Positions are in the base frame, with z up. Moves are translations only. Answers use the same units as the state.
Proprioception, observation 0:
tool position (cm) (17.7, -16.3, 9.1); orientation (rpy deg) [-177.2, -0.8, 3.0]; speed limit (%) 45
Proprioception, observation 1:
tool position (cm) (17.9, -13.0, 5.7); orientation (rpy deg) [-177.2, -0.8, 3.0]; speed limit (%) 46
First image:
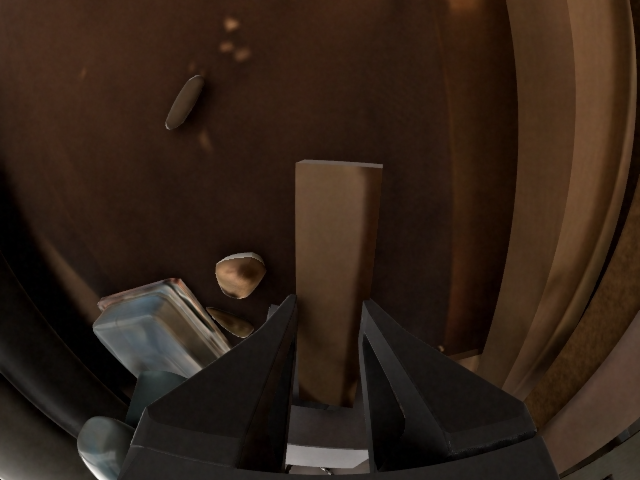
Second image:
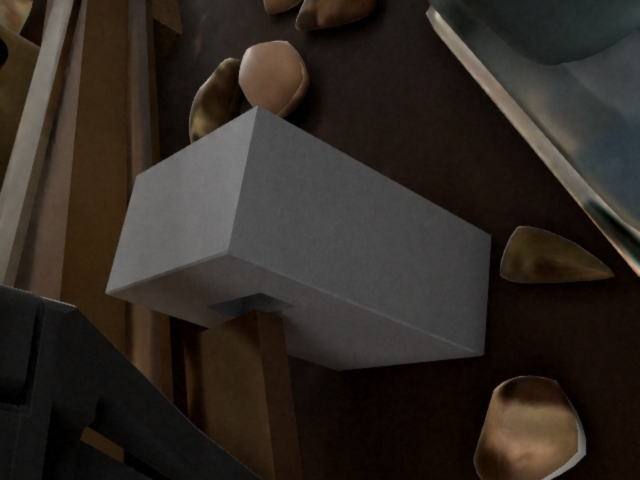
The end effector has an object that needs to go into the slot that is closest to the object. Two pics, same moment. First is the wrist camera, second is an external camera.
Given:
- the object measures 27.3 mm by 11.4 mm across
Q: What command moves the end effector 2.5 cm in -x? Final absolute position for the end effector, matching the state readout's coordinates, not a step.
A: (15.4, -13.0, 5.7)
